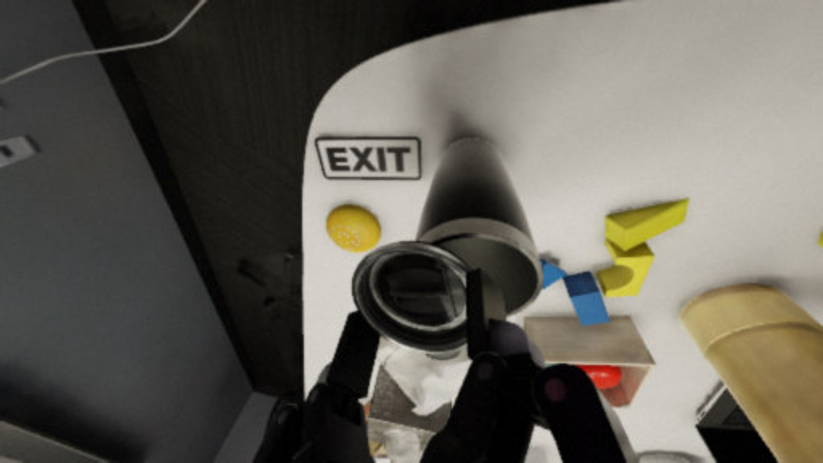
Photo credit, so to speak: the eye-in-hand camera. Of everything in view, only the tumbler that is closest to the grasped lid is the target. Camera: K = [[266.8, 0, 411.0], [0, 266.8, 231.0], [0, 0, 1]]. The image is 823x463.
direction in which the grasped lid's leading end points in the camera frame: [0.27, -0.47, 0.84]
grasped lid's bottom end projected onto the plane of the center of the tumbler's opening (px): (422, 280)
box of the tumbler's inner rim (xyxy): [413, 237, 537, 318]
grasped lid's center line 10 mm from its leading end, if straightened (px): (418, 306)
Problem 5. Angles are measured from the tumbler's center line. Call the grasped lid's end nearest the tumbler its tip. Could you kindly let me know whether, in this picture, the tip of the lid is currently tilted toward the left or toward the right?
The tip is tilted toward the right.
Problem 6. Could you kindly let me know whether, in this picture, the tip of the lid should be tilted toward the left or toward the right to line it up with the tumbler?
The tip should be tilted toward the left.
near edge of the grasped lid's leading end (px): (422, 239)
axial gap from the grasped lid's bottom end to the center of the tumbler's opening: 7.2 mm
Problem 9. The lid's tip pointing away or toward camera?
away
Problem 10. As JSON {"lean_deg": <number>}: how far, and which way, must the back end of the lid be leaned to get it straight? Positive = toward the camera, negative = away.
{"lean_deg": -10}
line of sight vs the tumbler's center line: 50°
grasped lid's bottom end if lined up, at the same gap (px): (472, 294)
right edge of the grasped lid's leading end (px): (482, 301)
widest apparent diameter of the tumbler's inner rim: 124 px
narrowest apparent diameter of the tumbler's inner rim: 80 px
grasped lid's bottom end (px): (421, 290)
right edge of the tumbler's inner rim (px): (536, 289)
